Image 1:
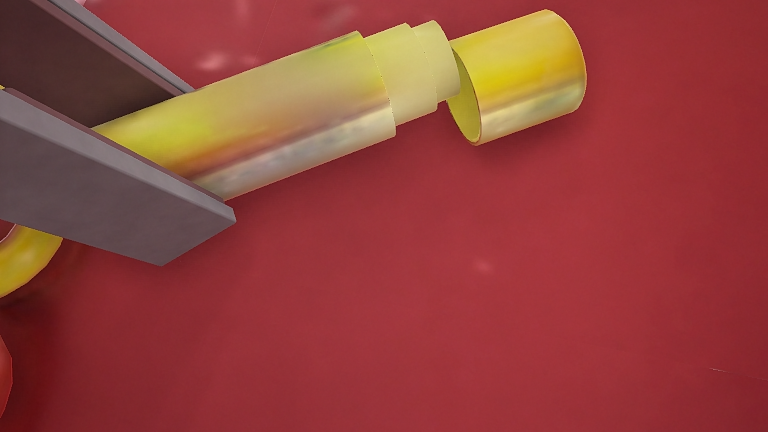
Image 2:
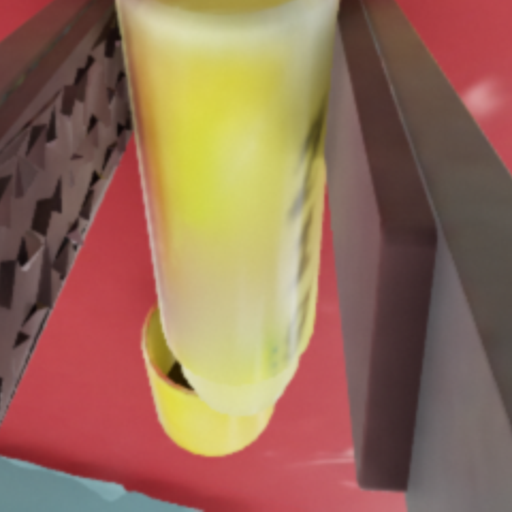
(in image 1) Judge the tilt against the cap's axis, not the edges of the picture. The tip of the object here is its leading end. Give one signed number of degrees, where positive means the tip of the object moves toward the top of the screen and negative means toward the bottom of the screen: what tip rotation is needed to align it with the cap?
-2
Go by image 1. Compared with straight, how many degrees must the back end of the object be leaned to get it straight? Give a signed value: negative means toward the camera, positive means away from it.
-3°
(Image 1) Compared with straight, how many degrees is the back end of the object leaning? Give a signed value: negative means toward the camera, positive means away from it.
+3°
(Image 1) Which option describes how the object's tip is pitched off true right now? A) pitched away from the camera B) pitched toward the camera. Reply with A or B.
B
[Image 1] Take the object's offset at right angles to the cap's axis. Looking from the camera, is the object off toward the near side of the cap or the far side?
Near side
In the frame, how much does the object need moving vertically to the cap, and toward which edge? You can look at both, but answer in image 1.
8.7 mm, toward the bottom edge
